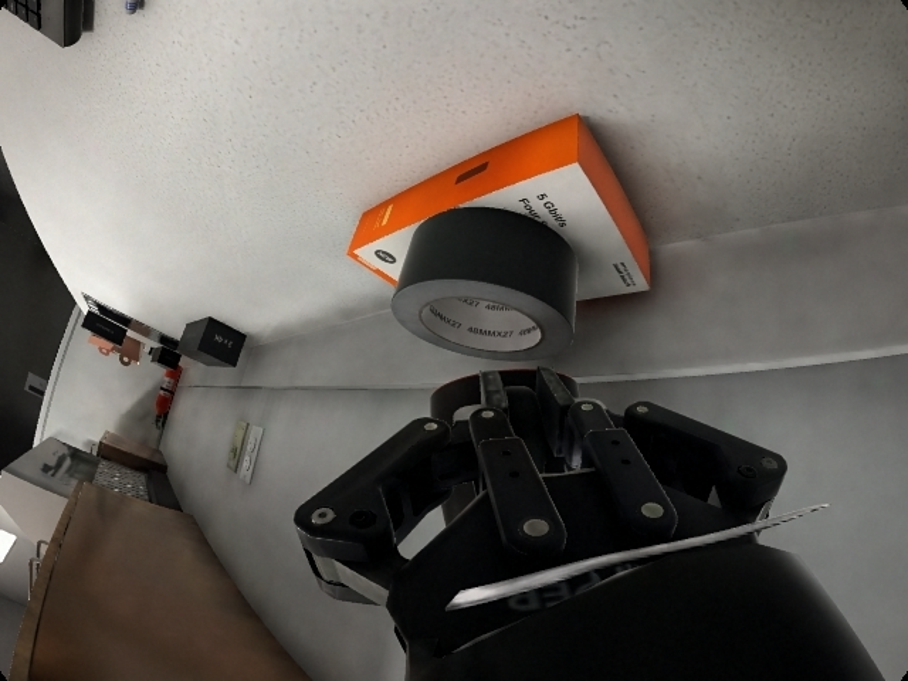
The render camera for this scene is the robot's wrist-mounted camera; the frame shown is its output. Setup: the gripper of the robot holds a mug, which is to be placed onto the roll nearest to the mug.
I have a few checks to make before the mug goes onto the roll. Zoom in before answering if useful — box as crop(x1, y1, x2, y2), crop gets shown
crop(330, 220, 730, 620)
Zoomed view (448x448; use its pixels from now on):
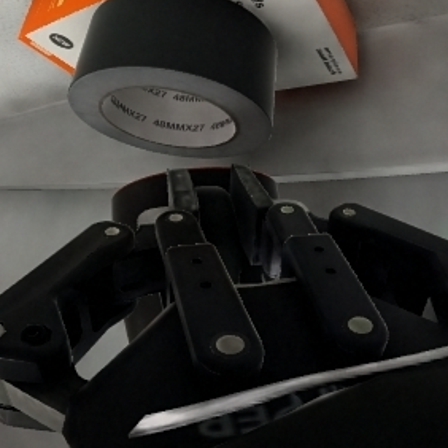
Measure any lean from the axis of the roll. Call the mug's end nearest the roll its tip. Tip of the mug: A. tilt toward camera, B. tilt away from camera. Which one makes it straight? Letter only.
A
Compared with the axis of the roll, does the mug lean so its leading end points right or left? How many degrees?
Left, 14°
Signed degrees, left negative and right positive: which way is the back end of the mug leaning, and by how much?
+14°
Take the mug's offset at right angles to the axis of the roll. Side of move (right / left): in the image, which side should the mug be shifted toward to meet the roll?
Left
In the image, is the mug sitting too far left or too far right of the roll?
Right
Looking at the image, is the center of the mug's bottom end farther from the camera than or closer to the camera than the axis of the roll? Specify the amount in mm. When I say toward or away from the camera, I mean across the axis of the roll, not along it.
Can't tell exactly from this view: probably between 5.0 mm closer and 6.0 mm farther. A closer look or another angle would help.
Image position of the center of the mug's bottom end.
(194, 197)
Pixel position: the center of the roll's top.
(168, 121)
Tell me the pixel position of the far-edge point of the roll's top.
(165, 155)
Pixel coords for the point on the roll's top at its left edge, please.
(68, 104)
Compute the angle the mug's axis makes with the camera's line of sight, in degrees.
72°
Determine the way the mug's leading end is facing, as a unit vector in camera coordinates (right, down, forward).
[-0.04, -0.90, 0.44]
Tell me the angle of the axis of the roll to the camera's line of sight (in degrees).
67°
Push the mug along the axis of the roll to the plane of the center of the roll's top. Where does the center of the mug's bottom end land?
(206, 127)
